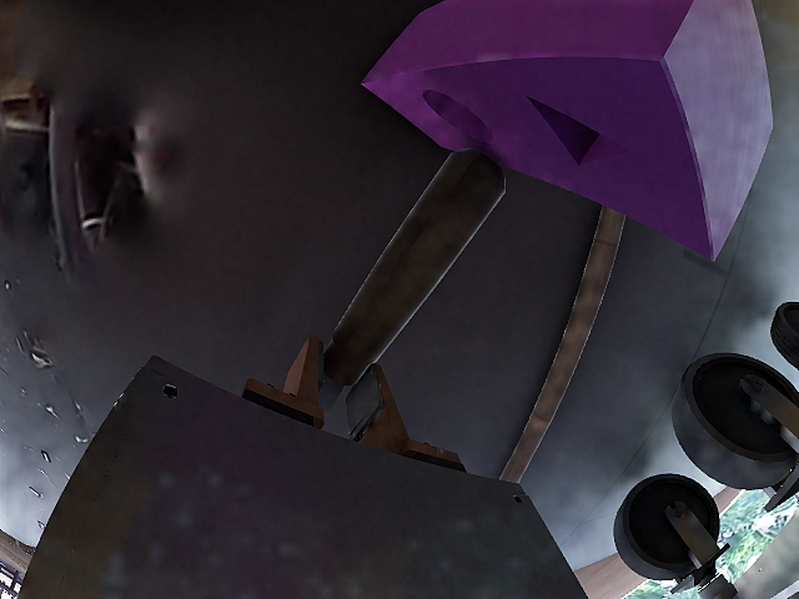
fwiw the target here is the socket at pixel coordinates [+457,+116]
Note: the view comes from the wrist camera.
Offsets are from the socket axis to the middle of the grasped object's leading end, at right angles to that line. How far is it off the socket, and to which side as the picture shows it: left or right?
20.0 mm to the right
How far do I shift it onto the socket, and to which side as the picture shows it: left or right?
20.0 mm to the left
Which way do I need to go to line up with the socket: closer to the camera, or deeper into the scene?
Closer to the camera.
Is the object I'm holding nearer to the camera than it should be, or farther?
It's farther than it should be.
